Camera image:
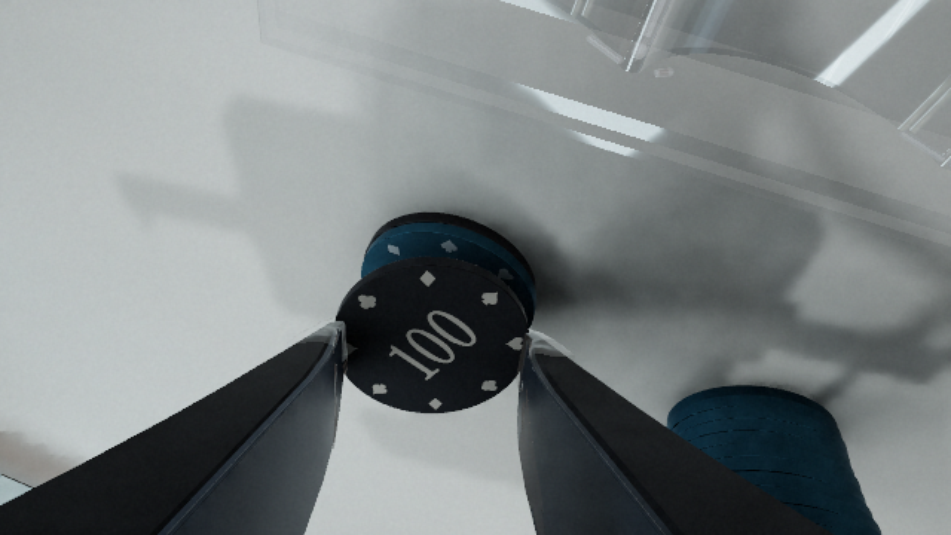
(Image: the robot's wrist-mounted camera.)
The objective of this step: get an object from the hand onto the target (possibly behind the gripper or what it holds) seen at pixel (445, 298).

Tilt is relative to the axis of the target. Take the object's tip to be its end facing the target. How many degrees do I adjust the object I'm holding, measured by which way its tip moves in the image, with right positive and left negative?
11°

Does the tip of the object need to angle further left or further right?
Further right

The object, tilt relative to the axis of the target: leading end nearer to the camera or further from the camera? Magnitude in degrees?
17 deg further

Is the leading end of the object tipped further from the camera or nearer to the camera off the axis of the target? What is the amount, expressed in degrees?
17 deg further

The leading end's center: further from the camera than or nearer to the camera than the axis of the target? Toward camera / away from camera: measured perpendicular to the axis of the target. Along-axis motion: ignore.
Nearer

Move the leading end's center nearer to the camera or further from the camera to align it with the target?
Further

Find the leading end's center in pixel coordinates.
(432, 336)

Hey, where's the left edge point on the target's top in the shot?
(360, 267)

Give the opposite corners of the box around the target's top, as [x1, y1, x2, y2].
[360, 231, 534, 352]

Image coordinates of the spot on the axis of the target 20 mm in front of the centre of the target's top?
(418, 375)

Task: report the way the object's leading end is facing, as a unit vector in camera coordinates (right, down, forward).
[-0.04, -0.56, 0.83]

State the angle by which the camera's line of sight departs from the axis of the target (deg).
52

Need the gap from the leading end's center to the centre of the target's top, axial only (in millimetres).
11.4

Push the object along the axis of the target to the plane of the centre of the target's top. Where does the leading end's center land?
(447, 293)
